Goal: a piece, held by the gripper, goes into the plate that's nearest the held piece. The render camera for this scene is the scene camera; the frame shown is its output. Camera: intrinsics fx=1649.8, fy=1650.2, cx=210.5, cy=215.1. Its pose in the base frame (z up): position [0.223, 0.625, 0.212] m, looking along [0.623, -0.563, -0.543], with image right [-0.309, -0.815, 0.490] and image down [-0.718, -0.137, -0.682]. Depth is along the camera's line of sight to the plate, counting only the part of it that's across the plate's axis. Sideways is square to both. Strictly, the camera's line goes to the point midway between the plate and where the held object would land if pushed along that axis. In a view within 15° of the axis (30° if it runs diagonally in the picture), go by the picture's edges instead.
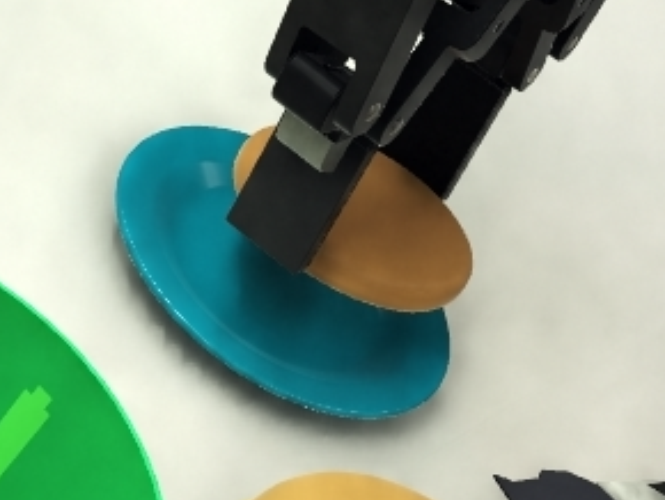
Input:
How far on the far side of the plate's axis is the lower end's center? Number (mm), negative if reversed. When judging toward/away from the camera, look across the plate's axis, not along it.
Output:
-1.7
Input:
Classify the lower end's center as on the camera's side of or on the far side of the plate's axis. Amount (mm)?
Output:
Camera's side, 1.7 mm
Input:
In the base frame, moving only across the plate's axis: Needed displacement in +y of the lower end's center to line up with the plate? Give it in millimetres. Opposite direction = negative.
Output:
3.1
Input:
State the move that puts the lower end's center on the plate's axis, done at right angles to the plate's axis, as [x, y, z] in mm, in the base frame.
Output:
[5.7, 3.1, 0.0]
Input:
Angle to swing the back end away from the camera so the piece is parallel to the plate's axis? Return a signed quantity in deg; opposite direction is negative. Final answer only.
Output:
-4
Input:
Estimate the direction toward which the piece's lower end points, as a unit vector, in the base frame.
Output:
[-0.11, -0.02, -0.99]
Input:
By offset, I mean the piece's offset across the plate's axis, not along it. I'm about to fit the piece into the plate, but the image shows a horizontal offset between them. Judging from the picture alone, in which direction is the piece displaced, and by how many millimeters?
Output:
Right, 6.3 mm.
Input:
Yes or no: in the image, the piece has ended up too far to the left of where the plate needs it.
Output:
No
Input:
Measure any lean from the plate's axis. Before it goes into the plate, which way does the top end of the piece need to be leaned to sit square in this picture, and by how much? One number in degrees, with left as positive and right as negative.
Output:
-5°
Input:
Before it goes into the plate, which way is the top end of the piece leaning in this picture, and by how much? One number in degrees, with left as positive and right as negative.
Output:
5°
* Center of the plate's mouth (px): (289, 260)
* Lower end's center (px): (344, 229)
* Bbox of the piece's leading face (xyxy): [231, 150, 455, 315]
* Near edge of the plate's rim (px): (224, 341)
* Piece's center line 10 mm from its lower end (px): (363, 199)
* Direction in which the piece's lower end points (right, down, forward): [-0.44, 0.76, 0.48]
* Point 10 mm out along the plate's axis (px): (309, 234)
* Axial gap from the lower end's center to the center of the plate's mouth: 18.6 mm
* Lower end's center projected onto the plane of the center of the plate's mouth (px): (306, 278)
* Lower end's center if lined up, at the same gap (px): (326, 211)
